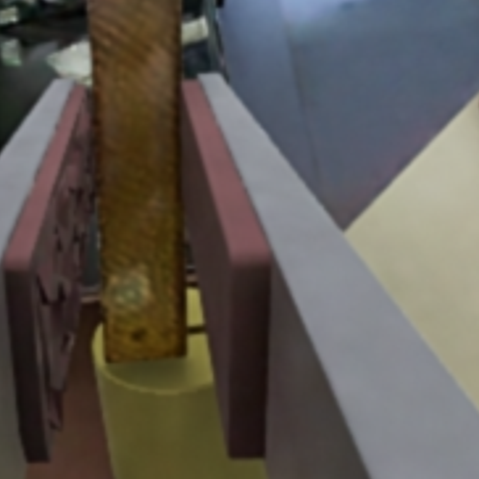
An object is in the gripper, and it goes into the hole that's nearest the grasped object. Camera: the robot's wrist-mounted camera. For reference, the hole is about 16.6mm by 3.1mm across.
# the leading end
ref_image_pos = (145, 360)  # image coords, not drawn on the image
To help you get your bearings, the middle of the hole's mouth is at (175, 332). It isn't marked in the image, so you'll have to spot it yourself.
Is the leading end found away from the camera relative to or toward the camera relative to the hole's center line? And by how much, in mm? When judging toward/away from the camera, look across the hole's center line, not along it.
Toward, 9 mm
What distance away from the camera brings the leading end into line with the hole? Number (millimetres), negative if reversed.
9
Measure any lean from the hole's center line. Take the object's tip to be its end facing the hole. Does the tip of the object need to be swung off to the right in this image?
Yes.
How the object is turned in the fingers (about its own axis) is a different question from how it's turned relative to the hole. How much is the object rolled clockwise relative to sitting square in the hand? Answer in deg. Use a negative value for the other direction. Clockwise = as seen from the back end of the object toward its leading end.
0
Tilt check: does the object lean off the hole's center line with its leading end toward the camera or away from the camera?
Away
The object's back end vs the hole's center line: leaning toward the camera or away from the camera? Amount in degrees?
Toward, 4°
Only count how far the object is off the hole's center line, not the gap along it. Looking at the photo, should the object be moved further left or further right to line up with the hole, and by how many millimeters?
Further right, 6 mm
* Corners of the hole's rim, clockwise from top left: (134, 332), (215, 322), (217, 331), (134, 341)
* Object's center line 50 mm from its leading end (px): (135, 99)
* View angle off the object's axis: 50°
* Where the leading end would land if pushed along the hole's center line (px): (146, 365)
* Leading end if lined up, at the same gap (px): (174, 327)
